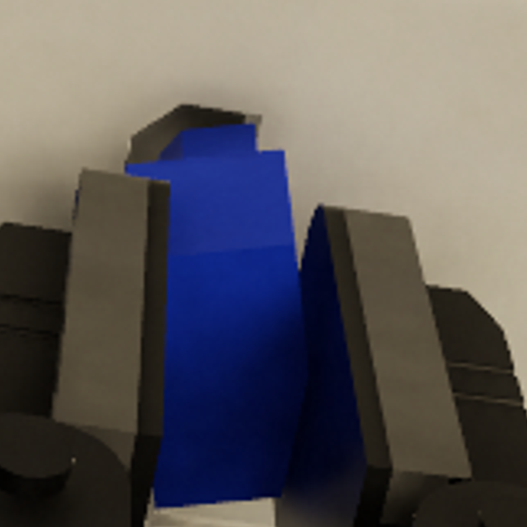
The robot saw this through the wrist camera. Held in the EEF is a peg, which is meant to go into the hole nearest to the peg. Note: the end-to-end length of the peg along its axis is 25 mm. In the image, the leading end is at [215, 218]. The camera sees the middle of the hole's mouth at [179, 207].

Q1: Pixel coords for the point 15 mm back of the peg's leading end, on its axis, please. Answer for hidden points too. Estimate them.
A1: [220, 308]
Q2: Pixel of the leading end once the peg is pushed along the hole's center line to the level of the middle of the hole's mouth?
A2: [215, 212]
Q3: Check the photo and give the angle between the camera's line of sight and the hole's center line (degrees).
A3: 28°
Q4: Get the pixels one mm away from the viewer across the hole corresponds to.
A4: 10.7
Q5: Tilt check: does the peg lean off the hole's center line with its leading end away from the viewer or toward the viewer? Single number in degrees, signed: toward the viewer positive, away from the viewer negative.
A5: -1
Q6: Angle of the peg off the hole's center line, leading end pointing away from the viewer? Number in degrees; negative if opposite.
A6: 1
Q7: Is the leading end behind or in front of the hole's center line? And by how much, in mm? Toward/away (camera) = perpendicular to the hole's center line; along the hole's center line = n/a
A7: behind, 0.5 mm
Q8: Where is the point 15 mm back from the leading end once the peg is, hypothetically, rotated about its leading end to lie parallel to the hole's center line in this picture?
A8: [217, 310]
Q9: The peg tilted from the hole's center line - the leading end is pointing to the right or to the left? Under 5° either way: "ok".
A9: ok
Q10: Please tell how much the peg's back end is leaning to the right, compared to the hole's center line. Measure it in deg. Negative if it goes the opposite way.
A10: 1
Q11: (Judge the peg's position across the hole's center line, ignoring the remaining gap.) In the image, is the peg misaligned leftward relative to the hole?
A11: No
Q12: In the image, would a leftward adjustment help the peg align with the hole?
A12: Yes
